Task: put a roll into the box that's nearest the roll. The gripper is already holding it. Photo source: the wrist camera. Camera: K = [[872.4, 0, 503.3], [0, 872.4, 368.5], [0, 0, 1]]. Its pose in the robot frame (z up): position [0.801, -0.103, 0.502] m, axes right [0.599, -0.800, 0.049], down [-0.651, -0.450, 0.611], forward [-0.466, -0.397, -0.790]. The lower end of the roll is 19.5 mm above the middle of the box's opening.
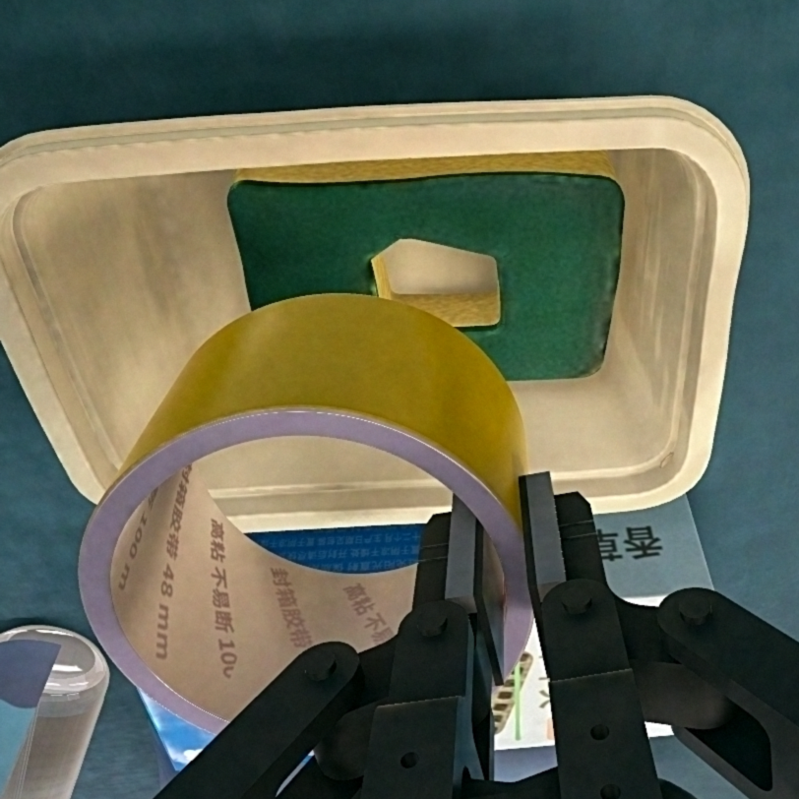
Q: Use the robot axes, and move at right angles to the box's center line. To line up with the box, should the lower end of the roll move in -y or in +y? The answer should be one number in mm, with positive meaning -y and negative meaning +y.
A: -3.4
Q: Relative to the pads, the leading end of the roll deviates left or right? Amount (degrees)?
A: 1 degree right
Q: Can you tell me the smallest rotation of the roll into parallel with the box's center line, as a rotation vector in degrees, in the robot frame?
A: [7, -6, 0]
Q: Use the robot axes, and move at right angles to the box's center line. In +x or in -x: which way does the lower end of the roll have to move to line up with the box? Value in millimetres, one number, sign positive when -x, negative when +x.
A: -16.5
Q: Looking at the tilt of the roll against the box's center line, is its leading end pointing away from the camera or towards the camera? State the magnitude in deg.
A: 9 degrees away
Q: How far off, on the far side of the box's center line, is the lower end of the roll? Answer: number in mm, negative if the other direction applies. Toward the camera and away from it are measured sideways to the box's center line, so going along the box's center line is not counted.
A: +16.3
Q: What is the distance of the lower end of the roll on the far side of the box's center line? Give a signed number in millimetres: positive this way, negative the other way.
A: +16.3
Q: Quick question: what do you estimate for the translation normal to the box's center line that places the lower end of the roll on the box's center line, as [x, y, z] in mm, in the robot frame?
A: [16.5, 3.4, 0.0]
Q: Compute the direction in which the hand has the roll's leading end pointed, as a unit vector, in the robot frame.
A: [-0.11, -0.12, -0.99]
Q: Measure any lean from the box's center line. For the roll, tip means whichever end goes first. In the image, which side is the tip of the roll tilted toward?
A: Right
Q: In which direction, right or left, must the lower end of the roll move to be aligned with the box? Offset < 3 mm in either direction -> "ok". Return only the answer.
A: right
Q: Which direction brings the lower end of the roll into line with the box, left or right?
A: right
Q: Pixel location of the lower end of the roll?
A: [351, 454]
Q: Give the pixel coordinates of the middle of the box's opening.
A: [379, 359]
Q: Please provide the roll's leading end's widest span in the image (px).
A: 359
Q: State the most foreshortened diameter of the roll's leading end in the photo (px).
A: 296
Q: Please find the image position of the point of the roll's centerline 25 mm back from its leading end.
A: [336, 516]
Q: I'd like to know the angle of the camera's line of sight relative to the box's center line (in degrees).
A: 37
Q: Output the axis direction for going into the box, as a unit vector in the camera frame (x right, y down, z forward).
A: [-0.05, -0.61, 0.79]
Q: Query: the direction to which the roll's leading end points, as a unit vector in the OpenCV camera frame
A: [-0.02, -0.47, 0.88]
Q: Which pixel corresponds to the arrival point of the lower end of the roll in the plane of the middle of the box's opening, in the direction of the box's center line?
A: [357, 405]
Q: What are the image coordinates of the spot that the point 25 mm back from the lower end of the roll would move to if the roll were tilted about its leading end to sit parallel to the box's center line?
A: [341, 529]
